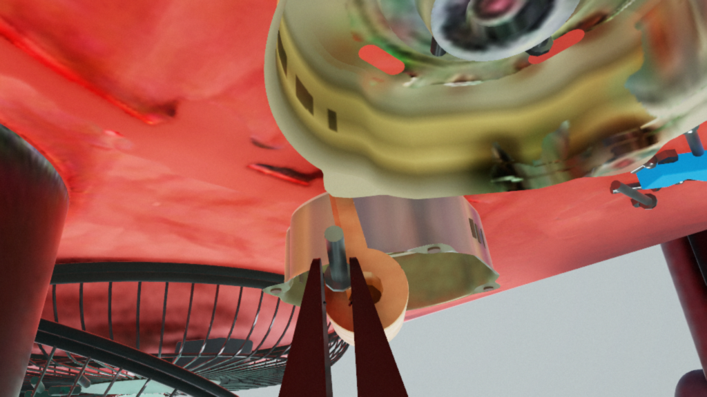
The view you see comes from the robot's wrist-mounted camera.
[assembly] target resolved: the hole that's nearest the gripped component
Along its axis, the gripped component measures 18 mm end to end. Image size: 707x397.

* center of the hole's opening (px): [364, 289]
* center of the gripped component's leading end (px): [340, 280]
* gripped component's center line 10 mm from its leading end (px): [336, 256]
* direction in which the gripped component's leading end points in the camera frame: [0.04, 0.60, 0.80]
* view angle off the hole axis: 15°
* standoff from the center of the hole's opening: 9.3 mm
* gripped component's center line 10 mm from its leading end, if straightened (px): [336, 265]
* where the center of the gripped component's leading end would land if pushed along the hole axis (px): [343, 292]
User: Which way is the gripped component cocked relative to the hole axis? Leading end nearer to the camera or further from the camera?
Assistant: nearer
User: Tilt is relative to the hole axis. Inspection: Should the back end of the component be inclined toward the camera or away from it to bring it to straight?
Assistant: The back end should be inclined 10° toward the camera.
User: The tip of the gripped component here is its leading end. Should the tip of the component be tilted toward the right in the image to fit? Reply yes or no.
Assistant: yes
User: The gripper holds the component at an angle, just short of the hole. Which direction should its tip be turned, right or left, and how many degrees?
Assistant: Right, 3 degrees
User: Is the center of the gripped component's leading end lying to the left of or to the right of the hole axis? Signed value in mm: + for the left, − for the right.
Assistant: 4.6
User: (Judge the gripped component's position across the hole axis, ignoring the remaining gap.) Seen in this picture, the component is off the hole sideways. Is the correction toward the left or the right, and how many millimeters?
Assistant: Toward the right, 4.6 mm
